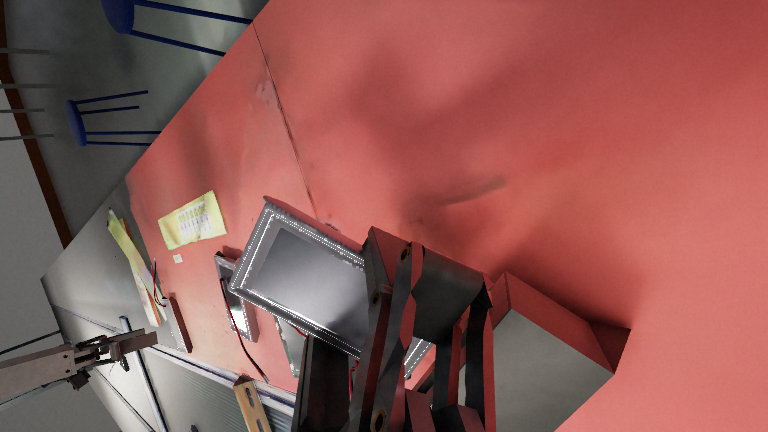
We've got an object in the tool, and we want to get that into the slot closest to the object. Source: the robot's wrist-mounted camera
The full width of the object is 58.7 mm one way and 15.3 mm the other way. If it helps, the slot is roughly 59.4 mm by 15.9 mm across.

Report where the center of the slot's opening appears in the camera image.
[439, 369]

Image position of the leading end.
[436, 344]

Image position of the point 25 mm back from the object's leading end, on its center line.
[396, 322]

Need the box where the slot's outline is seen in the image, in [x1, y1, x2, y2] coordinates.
[409, 328, 469, 411]

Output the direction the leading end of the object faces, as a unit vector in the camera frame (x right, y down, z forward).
[0.87, 0.49, 0.06]

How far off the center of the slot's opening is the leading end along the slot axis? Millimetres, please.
8.0 mm

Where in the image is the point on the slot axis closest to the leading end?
[426, 360]

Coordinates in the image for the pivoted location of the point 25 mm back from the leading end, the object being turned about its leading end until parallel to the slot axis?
[397, 318]

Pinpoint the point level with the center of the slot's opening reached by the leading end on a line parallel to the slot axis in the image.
[448, 352]

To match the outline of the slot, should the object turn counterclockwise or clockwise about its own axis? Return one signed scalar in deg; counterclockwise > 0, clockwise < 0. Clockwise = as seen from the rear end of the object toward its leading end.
-1

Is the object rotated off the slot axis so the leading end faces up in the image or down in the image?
up

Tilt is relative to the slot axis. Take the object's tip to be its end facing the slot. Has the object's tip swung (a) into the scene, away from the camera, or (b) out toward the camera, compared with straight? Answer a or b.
a

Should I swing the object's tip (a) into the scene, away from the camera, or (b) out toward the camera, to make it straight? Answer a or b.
b

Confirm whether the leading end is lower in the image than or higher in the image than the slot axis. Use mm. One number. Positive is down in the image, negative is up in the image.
-9.9

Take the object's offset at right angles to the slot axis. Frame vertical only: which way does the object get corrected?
Toward the bottom
